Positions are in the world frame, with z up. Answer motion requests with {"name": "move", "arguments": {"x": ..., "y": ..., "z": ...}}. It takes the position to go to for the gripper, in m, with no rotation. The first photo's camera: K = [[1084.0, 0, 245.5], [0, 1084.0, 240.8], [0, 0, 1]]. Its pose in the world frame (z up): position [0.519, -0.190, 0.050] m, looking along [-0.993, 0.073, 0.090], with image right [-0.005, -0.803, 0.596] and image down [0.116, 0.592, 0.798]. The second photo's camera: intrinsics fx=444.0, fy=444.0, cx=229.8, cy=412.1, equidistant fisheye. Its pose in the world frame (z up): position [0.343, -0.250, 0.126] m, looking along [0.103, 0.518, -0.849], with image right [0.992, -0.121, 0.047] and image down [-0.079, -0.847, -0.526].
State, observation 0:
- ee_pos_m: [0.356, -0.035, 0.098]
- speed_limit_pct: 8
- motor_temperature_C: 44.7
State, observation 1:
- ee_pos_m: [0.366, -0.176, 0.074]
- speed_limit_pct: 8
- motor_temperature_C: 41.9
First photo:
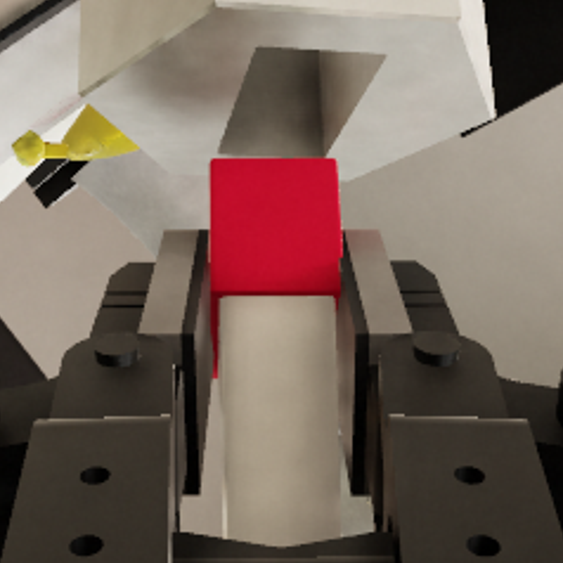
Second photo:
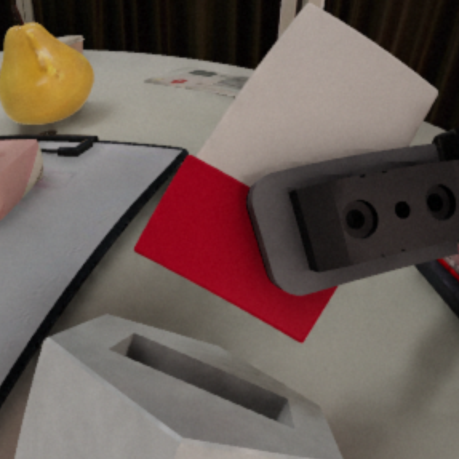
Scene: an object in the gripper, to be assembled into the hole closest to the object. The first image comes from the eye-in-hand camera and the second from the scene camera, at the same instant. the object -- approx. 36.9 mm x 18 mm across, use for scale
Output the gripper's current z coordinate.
0.074
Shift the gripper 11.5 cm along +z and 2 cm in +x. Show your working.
Now at [0.366, -0.176, 0.074]
Move by [0.020, 0.000, 0.115]
x: 0.366 + 0.020 = 0.386
y: -0.176 + 0.000 = -0.176
z: 0.074 + 0.115 = 0.189
Answer: {"name": "move", "arguments": {"x": 0.386, "y": -0.176, "z": 0.189}}
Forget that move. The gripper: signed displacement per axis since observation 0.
[0.010, -0.141, -0.024]
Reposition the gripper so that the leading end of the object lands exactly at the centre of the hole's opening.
{"name": "move", "arguments": {"x": 0.363, "y": -0.189, "z": 0.063}}
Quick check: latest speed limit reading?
8%
